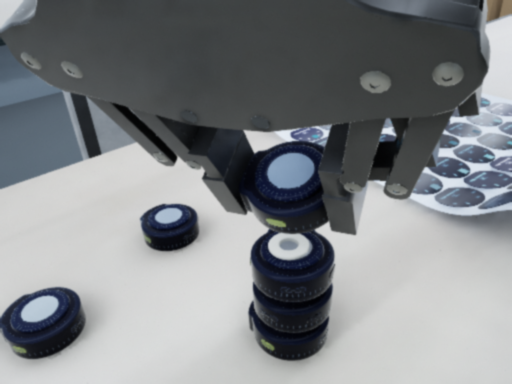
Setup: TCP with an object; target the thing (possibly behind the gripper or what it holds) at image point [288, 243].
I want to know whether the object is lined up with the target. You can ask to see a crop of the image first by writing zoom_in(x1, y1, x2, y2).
zoom_in(200, 90, 390, 280)
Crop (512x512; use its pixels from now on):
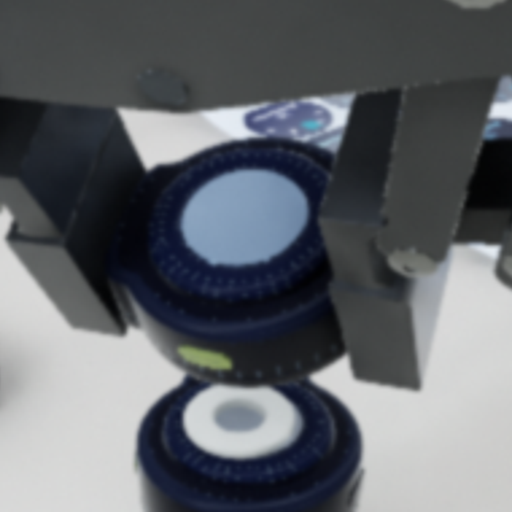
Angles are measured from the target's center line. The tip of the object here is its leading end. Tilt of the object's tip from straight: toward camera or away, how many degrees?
Away, 19°
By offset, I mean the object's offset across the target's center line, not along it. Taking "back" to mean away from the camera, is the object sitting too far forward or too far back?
too far forward
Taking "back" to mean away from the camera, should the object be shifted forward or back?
back
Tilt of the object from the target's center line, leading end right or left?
Right
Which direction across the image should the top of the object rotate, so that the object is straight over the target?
Right
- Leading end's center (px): [253, 283]
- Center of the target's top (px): [239, 413]
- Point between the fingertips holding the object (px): [249, 278]
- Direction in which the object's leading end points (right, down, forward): [0.22, 0.62, 0.75]
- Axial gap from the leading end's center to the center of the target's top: 20.4 mm
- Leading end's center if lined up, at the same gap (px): [236, 277]
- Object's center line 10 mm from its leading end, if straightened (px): [252, 207]
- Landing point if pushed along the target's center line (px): [254, 420]
